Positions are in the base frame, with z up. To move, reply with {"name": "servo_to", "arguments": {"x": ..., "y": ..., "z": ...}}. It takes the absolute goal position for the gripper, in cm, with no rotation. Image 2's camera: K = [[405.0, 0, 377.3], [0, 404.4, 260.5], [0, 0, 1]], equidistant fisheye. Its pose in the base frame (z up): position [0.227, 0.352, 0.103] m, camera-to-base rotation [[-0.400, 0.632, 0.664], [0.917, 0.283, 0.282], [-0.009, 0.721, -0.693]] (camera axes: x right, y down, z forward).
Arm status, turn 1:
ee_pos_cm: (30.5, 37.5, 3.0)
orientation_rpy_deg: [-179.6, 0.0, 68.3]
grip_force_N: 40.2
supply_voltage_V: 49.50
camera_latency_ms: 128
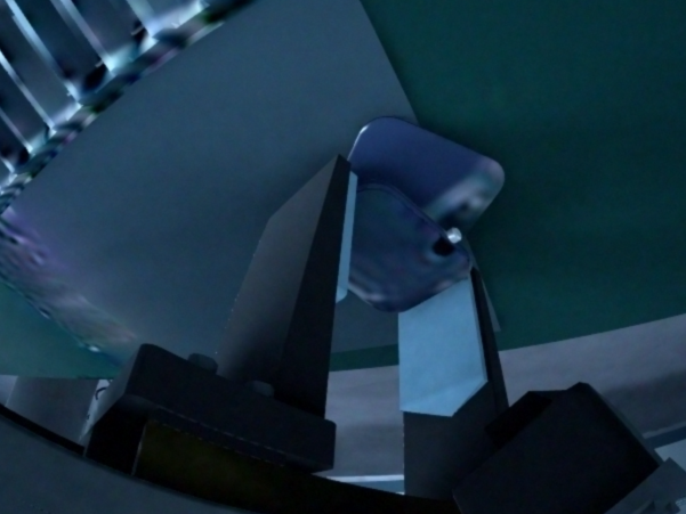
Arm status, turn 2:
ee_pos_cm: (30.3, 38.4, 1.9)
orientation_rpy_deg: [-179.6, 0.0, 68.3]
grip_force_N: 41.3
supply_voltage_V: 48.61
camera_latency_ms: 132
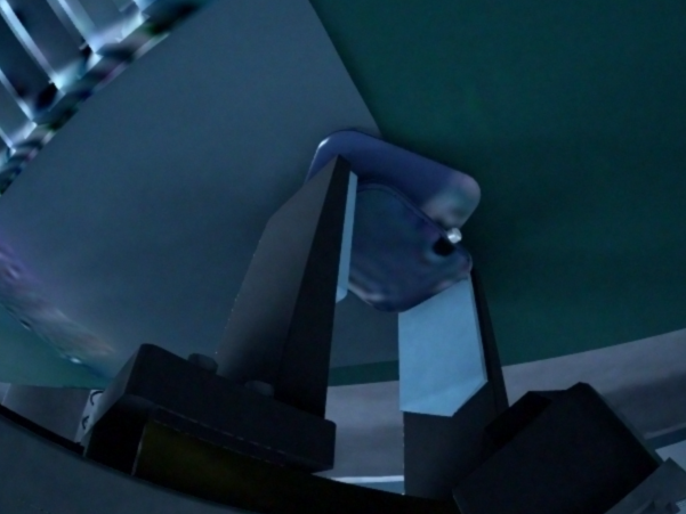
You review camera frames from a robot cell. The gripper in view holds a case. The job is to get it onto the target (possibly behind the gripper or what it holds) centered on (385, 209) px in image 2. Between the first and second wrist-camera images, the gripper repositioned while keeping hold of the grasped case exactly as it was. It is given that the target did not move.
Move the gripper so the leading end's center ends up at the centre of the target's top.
{"name": "servo_to", "arguments": {"x": 29.5, "y": 37.9, "z": 1.5}}
